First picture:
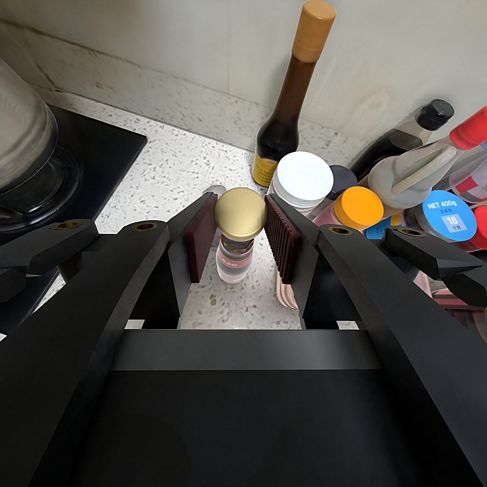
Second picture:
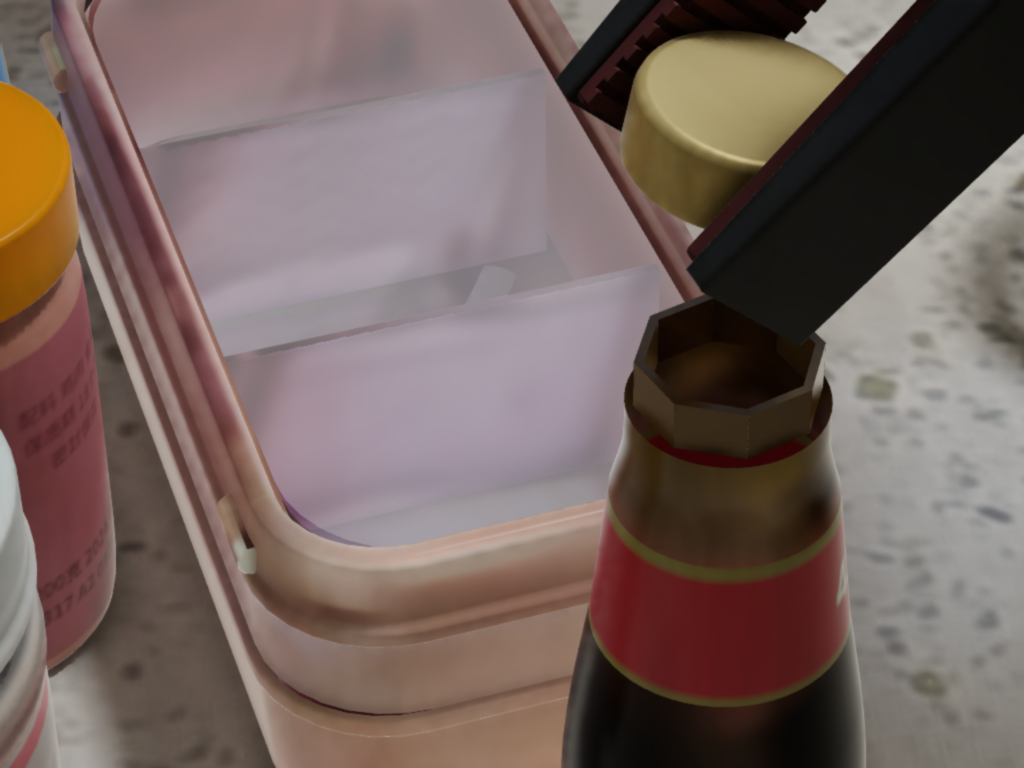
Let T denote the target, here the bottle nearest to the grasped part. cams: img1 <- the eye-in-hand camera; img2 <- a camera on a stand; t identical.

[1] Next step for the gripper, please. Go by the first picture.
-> Swing the grasped part's back end 2.0° right and 9.5° away from the camera, pivoting on its lower end. Then slide it straight on.

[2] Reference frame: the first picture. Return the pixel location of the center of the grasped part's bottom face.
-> (240, 217)

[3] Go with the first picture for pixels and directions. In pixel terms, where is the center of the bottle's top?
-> (238, 234)

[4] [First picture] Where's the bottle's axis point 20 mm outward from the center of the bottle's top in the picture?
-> (239, 225)

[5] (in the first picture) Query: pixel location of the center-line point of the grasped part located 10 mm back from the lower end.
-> (241, 212)

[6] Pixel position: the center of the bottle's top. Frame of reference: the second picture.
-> (730, 352)

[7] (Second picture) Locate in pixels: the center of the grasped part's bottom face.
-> (738, 166)

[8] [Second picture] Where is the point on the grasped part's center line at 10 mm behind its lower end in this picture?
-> (752, 107)

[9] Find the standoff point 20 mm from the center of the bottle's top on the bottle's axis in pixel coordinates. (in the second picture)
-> (734, 243)

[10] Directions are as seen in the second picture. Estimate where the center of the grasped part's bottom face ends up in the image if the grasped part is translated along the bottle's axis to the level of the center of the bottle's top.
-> (730, 353)

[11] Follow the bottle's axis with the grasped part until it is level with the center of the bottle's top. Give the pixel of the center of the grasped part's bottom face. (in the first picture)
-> (237, 234)

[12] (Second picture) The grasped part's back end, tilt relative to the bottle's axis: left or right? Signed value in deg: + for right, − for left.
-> 9.6

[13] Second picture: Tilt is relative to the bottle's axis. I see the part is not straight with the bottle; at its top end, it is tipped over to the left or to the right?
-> It is tipped to the right.
